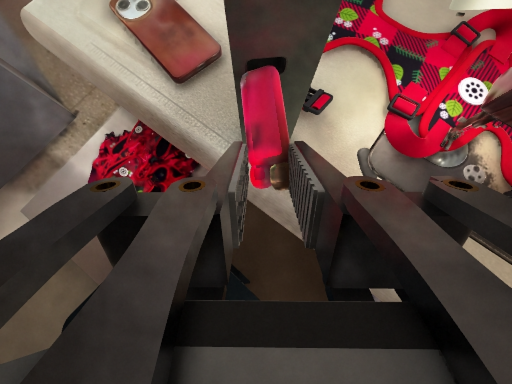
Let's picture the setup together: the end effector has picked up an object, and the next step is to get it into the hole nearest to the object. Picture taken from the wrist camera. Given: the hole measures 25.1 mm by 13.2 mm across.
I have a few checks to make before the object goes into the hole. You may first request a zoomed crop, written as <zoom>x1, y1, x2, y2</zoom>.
<zoom>160, 10, 390, 240</zoom>
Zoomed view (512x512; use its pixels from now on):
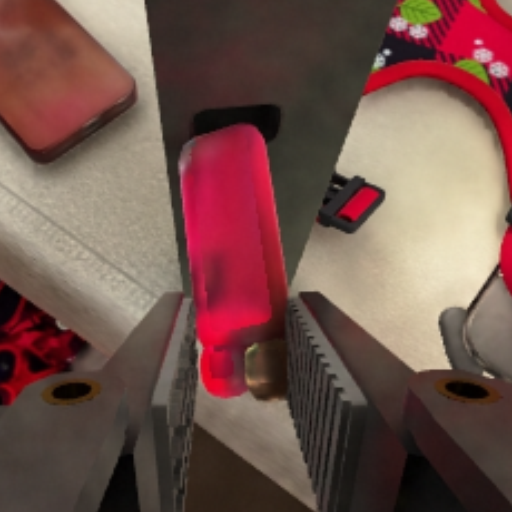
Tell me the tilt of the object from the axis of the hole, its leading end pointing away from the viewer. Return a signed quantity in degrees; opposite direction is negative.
-0.8
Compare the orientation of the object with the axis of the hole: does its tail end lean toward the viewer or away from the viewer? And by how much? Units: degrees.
Away, 0.8 degrees
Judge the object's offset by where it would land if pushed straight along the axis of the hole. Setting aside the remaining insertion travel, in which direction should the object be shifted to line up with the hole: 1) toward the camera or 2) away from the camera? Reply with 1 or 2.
2
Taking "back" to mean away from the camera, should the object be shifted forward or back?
back
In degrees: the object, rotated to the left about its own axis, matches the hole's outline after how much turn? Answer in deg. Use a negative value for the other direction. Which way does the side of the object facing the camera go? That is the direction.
-15.5
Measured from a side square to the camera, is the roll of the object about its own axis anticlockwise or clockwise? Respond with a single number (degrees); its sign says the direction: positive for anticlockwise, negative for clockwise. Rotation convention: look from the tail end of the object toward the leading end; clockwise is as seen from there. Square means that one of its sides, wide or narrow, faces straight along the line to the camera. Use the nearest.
8.3
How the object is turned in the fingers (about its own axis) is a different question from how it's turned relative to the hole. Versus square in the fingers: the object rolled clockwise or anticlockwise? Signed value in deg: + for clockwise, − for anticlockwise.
-14.0
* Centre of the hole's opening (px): (236, 127)
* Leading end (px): (220, 141)
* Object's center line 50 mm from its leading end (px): (242, 308)
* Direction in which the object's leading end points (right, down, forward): [-0.11, -0.97, 0.20]
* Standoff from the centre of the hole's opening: 5 mm
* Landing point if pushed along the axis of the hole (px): (218, 124)
